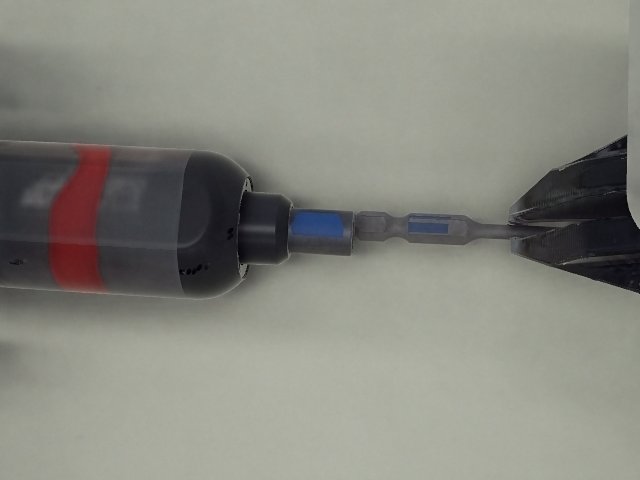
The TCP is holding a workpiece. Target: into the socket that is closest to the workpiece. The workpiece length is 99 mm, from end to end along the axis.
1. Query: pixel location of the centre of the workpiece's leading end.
(356, 225)

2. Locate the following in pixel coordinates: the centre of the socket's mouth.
(353, 233)

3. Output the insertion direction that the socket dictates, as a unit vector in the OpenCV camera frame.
[-1.00, -0.06, 0.07]

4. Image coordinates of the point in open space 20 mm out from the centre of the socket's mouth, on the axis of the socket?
(441, 238)

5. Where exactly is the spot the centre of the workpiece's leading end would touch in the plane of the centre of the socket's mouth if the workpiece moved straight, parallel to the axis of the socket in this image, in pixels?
(354, 225)

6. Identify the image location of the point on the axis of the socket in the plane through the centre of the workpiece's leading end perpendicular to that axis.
(354, 233)

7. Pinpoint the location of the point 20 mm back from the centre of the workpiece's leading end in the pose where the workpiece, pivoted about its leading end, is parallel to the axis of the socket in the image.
(441, 230)

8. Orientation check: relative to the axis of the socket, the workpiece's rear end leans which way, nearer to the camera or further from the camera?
Nearer
